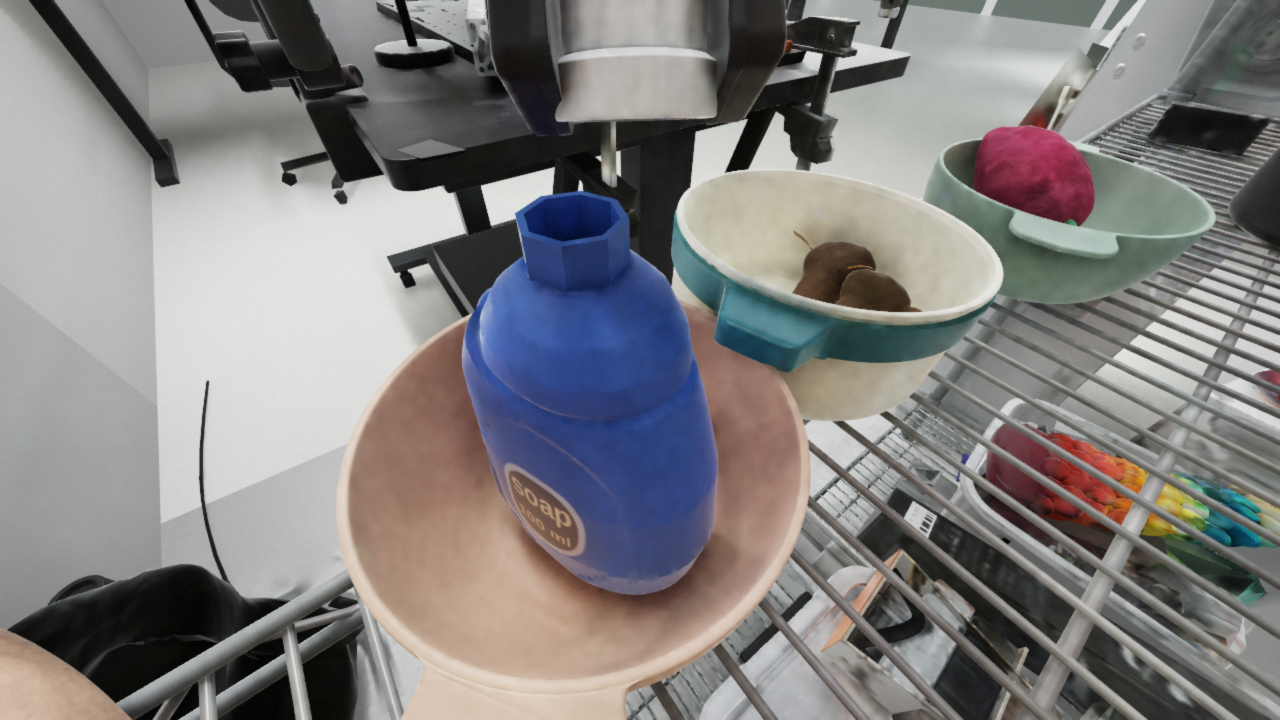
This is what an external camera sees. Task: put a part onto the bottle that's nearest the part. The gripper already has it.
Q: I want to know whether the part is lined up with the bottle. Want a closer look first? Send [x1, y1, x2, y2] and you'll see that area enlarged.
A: [420, 0, 830, 410]
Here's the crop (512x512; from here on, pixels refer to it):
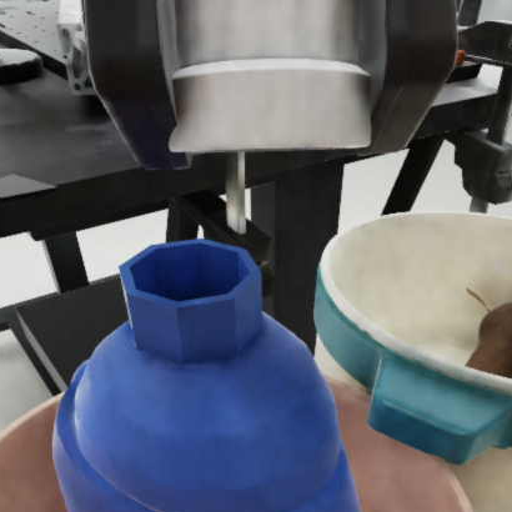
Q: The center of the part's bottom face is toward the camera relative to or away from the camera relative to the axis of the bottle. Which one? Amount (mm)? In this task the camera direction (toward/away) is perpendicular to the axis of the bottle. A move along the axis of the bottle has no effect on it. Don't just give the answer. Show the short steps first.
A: Leading end at (269, 149), bottle at (190, 268)
Gap along the axis ≈ 14.0 mm
Pushed straight on, it lands at (269, 258)
Its miss has a component of 8.2 px away from the camera
Scale that way ≈ 3.44 px/mm
Offset = 8.2 / 3.44 = 2.4 mm
Final answer: away, 2.4 mm
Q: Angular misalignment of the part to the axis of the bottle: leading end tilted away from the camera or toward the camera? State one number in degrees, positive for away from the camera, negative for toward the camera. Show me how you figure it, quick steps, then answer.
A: If it were straight, the part would be seen about 73° from end-on
It's seen about 91° from end-on
Its top leans 91 - 73 = 18° away from the camera, so its leading end points toward the camera
Final answer: -18
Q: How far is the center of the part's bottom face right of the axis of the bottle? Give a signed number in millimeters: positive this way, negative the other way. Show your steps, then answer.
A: Leading end at (269, 149), bottle at (190, 268)
Gap along the axis ≈ 14.0 mm
Pushed straight on, it lands at (269, 258)
Its miss has a component of 79.7 px right
Scale that way ≈ 7.2 px/mm
Offset = 79.7 / 7.2 = 11.1 mm
Final answer: +11.1
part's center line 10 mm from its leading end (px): (267, 49)
